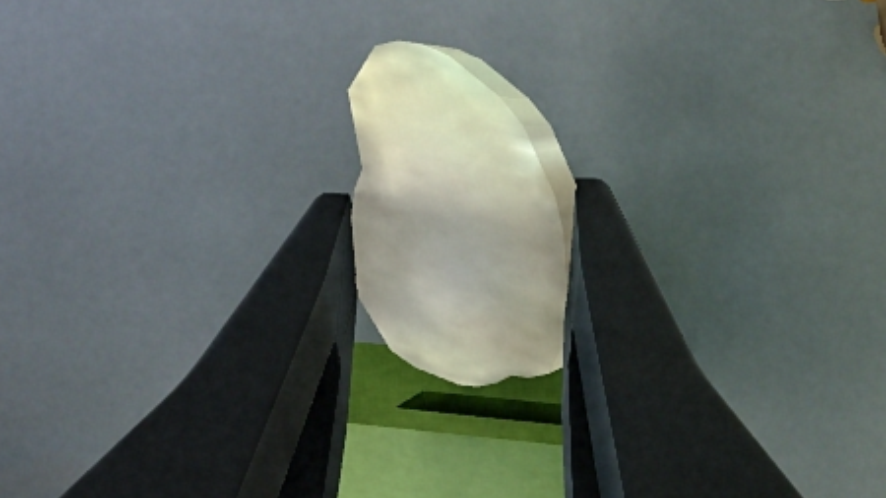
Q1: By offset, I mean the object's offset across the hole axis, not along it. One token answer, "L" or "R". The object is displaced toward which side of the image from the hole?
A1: L
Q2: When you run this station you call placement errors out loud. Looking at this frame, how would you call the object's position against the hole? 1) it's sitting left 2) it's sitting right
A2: 1
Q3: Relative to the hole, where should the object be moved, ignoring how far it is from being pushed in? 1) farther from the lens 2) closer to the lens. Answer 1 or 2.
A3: 1
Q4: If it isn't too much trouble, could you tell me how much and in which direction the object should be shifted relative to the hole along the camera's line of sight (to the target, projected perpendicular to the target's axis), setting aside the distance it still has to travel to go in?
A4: 3 mm away from the camera
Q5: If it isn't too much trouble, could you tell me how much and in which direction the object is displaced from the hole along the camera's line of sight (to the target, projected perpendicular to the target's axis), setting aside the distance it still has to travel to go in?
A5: 3 mm toward the camera
